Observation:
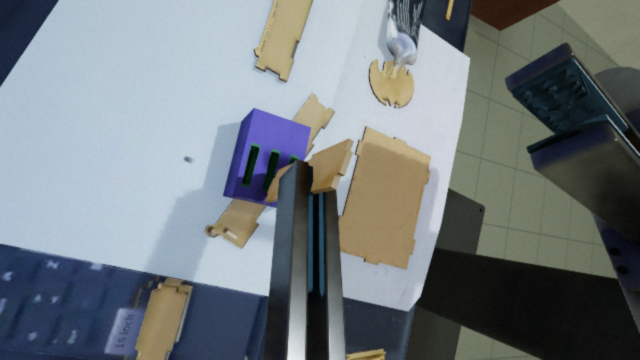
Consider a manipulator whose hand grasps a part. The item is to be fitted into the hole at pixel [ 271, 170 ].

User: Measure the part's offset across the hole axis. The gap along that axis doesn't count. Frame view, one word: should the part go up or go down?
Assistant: up
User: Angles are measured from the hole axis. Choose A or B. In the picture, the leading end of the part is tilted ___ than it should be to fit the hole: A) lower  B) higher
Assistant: A
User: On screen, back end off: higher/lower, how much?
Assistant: Higher, 3°
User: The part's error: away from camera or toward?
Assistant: Toward the camera.
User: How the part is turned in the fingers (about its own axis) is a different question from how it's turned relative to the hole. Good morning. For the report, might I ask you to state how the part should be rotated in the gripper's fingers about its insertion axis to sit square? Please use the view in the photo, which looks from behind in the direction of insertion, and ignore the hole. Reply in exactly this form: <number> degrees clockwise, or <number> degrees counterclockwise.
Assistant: 13 degrees counterclockwise
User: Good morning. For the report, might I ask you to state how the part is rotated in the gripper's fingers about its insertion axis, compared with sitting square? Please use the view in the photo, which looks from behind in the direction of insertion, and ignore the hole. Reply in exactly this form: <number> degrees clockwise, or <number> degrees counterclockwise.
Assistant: 13 degrees clockwise
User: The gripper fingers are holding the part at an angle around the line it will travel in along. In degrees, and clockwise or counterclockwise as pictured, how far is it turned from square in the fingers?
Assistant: 13 degrees, clockwise
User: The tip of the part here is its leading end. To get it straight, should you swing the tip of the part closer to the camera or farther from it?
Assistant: farther
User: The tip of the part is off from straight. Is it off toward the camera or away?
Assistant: toward
